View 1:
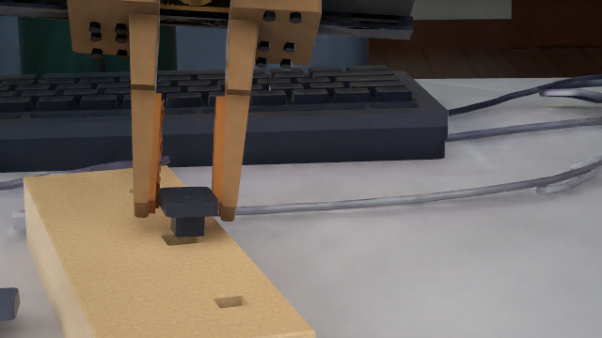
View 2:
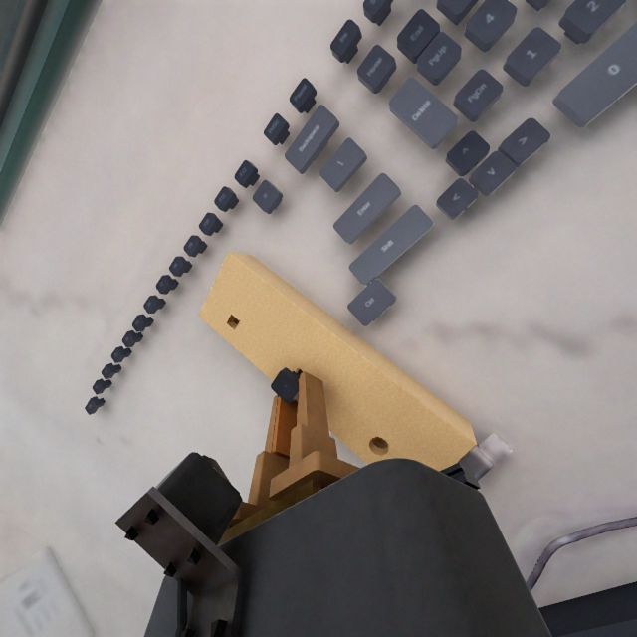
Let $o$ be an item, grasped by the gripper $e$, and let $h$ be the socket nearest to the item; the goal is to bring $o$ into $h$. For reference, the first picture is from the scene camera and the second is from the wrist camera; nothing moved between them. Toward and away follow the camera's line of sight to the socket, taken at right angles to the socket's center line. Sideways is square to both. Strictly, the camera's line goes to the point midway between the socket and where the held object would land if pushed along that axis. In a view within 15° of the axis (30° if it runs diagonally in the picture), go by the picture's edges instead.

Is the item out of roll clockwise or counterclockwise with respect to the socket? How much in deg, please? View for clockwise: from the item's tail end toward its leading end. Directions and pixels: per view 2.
1 degree clockwise
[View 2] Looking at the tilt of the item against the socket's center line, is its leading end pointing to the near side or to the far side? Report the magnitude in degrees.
4 degrees to the near side
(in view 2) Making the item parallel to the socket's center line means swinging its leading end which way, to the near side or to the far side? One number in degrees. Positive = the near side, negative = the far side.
-4
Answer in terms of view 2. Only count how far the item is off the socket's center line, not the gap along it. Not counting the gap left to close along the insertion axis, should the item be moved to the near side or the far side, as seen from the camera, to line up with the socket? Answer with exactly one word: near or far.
near
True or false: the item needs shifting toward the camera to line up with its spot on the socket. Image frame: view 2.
True
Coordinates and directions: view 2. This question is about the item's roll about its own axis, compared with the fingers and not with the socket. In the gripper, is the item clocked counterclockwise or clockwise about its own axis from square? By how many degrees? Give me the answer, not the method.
12 degrees counterclockwise
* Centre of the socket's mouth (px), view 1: x=182, y=239
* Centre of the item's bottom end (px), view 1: x=187, y=232
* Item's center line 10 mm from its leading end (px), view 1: x=188, y=199
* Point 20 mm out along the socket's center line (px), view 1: x=180, y=173
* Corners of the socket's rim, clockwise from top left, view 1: x=160, y=235, x=196, y=232, x=204, y=242, x=168, y=246
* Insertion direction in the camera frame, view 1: [0.01, 0.97, 0.24]
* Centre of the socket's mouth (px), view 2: x=300, y=379
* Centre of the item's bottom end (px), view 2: x=295, y=380
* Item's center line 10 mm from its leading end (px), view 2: x=286, y=386
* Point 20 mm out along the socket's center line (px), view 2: x=284, y=392
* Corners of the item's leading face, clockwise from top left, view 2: x=293, y=370, x=303, y=379, x=296, y=389, x=286, y=380
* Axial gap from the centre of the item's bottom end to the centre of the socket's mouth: 2.6 mm
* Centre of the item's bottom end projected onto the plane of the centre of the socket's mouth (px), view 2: x=296, y=378
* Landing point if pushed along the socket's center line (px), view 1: x=187, y=240
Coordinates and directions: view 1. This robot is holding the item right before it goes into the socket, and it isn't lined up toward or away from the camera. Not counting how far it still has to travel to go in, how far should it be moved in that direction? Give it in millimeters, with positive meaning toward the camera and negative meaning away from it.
-1.9 mm
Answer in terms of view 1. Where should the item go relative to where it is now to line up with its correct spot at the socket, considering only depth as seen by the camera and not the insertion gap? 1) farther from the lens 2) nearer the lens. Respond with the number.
1
